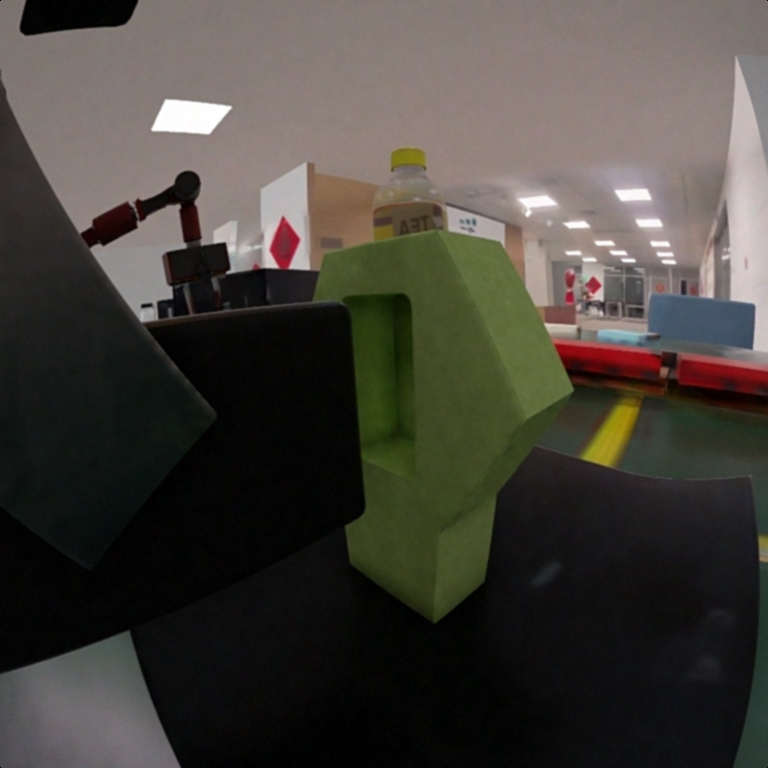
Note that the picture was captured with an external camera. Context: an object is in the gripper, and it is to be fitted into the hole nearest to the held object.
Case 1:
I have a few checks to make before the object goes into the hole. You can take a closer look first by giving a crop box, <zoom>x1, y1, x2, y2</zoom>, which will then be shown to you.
<zoom>80, 240, 450, 610</zoom>
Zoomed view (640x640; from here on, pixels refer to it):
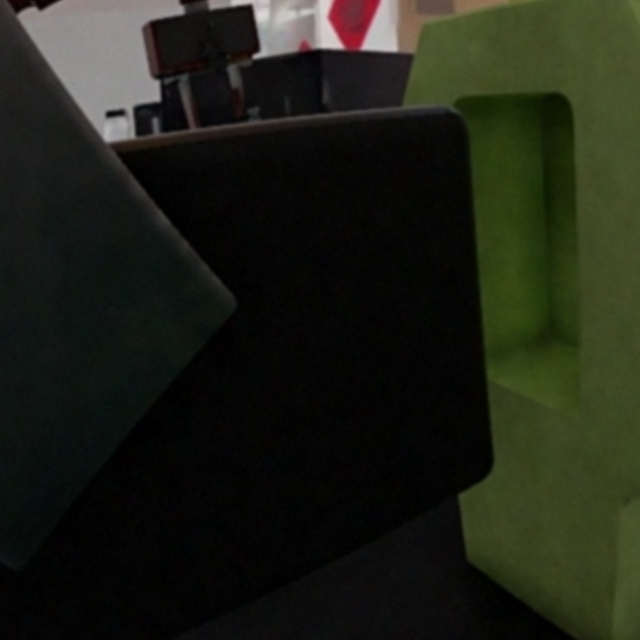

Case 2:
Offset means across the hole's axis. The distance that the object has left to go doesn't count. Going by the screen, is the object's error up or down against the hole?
The error is down on the screen.

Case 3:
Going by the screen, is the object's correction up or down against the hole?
The correction is up on the screen.

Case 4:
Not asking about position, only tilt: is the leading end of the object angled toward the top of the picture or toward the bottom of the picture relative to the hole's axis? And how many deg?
up, 2°

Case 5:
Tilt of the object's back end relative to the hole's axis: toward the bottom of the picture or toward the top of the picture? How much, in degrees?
down, 2°

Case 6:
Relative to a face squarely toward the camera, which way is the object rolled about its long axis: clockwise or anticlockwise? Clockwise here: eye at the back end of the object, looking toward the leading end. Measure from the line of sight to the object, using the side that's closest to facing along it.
clockwise

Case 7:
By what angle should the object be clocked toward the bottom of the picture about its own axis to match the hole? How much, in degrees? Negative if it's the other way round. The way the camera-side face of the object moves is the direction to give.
+1

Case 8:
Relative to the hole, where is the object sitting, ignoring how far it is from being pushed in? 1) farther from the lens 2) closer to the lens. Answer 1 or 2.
2

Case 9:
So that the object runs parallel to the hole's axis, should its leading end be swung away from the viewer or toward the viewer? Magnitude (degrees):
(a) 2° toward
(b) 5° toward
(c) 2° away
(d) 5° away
b

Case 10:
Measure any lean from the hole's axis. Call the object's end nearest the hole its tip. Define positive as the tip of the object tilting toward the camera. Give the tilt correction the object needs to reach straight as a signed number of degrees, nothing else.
5

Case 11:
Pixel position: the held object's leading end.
(423, 289)

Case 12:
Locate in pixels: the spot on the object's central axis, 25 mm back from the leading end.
(226, 349)

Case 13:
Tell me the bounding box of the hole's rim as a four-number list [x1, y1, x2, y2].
[450, 90, 580, 421]

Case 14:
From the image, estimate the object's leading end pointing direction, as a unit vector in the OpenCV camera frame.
[0.68, -0.20, 0.70]

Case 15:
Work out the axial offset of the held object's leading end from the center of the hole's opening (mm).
18.1 mm

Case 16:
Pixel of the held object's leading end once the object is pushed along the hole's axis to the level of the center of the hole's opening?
(535, 259)
